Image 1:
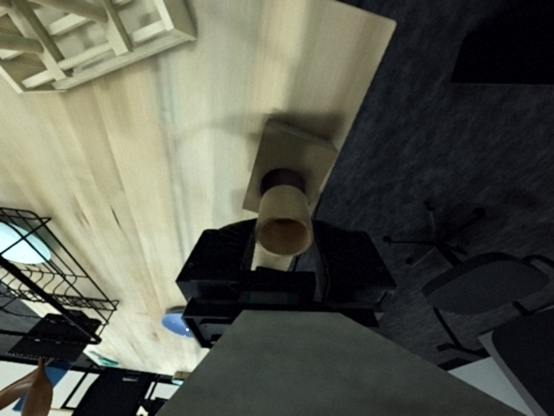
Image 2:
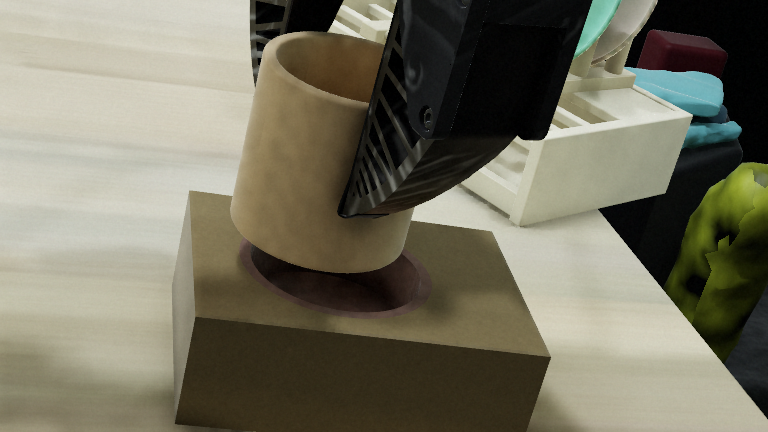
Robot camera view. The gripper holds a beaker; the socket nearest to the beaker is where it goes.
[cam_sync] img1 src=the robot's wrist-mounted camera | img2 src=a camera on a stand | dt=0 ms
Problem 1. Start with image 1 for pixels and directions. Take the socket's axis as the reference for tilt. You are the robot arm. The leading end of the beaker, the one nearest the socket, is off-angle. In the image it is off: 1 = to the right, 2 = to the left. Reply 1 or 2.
2

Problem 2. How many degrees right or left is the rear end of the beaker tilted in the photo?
2° right.

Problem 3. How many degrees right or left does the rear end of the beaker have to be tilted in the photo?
2° left.

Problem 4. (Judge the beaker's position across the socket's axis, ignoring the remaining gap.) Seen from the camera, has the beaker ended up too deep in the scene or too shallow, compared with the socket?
Too deep

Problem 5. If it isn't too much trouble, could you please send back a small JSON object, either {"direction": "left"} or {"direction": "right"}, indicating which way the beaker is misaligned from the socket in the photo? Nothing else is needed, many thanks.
{"direction": "right"}

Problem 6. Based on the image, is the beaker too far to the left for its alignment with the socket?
No

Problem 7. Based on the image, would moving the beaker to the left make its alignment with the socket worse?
No
